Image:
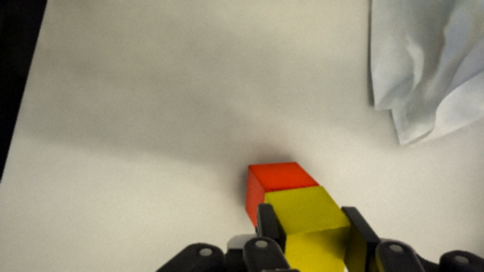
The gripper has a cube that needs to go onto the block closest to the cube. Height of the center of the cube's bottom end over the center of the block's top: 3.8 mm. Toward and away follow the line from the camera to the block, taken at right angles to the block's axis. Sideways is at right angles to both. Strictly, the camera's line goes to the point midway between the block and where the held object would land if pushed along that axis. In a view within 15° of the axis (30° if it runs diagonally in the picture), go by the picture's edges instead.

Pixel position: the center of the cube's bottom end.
[291, 214]
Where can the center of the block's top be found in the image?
[291, 213]
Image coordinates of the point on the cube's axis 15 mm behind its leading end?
[303, 234]
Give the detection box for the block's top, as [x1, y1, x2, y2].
[261, 184, 321, 241]
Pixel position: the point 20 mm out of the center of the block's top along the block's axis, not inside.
[309, 236]
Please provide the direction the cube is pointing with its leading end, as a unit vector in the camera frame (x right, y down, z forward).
[-0.24, -0.43, 0.87]
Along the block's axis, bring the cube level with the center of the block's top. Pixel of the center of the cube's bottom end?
[288, 210]
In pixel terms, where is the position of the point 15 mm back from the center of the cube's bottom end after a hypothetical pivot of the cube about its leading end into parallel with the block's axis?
[304, 231]
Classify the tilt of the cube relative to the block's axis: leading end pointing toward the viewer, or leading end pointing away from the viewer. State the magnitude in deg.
3° toward
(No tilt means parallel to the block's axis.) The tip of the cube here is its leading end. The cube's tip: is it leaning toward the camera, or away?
toward
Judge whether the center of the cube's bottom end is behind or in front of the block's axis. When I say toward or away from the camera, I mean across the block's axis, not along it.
In front
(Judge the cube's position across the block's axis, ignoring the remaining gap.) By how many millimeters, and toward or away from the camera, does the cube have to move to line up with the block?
2.8 mm away from the camera.
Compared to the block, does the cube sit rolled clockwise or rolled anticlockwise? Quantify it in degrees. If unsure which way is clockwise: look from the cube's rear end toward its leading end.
4° anticlockwise
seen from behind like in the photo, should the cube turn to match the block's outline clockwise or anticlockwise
clockwise
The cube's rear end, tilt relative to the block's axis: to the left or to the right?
Left
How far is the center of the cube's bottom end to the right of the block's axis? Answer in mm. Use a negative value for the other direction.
-0.2
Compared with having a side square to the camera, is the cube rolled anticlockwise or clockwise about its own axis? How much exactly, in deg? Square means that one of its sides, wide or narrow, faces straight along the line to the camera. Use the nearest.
28° clockwise
